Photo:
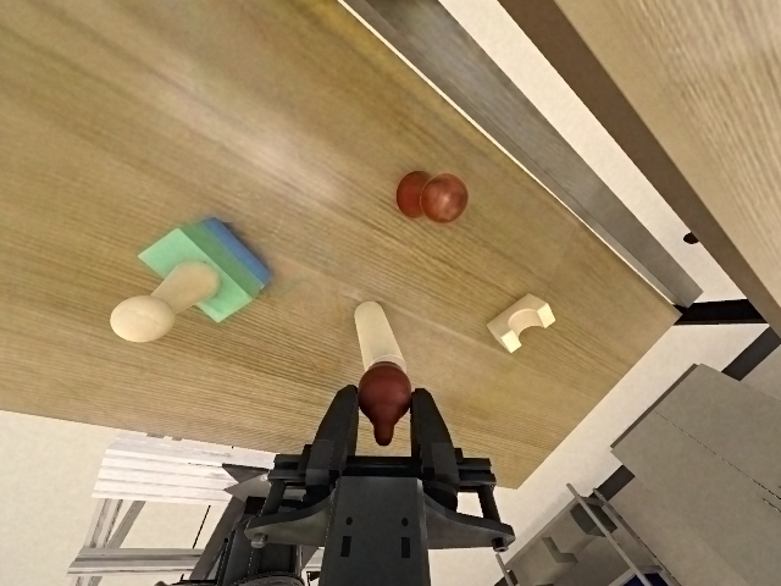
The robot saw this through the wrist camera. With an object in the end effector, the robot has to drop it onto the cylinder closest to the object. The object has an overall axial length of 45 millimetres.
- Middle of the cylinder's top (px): (386, 372)
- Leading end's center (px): (385, 377)
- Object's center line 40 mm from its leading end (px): (383, 432)
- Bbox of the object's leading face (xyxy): [364, 360, 405, 392]
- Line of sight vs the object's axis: 41.4 degrees
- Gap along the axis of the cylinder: 12.4 mm
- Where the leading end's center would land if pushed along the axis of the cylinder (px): (381, 364)
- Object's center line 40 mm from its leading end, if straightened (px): (401, 431)
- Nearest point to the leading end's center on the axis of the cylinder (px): (390, 385)
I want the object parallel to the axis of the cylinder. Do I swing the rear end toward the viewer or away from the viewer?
Away
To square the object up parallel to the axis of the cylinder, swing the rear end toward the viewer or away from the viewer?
Away
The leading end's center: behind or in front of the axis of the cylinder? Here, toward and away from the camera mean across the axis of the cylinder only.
In front
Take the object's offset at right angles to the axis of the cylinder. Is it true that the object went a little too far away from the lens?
No
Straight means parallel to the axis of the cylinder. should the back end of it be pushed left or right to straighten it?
right
